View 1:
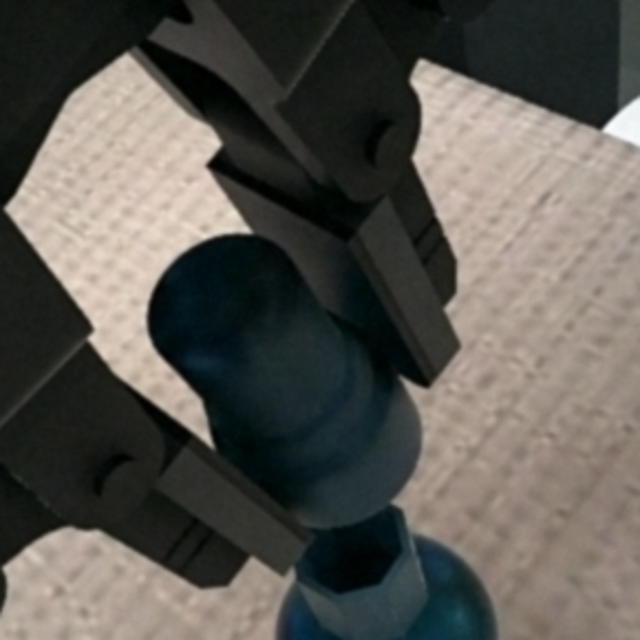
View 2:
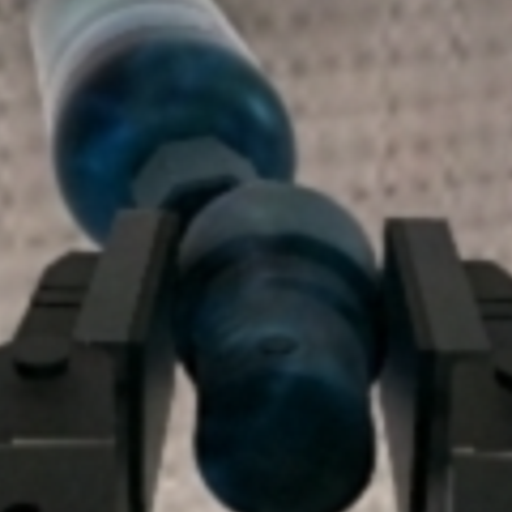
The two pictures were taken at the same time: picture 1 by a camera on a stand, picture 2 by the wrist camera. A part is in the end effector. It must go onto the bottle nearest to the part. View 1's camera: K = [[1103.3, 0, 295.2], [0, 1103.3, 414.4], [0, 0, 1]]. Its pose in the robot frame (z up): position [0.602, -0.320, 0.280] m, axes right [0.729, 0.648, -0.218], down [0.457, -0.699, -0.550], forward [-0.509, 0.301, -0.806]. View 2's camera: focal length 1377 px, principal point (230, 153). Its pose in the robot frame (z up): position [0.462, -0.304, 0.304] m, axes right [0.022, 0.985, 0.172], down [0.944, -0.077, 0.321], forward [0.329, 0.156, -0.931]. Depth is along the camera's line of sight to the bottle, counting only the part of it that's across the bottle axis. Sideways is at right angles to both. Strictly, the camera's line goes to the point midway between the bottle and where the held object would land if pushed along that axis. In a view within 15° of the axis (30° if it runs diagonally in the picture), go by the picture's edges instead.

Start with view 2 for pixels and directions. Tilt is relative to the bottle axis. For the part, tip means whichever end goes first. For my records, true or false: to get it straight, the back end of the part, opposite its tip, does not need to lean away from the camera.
False
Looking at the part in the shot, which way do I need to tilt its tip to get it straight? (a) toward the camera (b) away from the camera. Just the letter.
a
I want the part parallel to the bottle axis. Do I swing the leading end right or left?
left
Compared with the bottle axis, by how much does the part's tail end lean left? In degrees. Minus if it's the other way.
+11
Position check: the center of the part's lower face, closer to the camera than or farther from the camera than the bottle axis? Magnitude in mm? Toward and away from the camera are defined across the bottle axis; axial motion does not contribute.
1 mm closer
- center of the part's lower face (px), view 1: (337, 448)
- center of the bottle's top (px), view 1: (350, 544)
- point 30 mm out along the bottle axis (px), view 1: (308, 436)
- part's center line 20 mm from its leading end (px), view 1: (283, 387)
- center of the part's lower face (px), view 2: (278, 272)
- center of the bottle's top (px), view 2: (212, 240)
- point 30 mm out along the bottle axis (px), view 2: (254, 341)
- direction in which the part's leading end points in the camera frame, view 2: [0.04, -0.32, 0.95]
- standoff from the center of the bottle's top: 18 mm
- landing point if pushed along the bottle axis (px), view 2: (251, 219)
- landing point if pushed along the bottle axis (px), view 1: (359, 509)
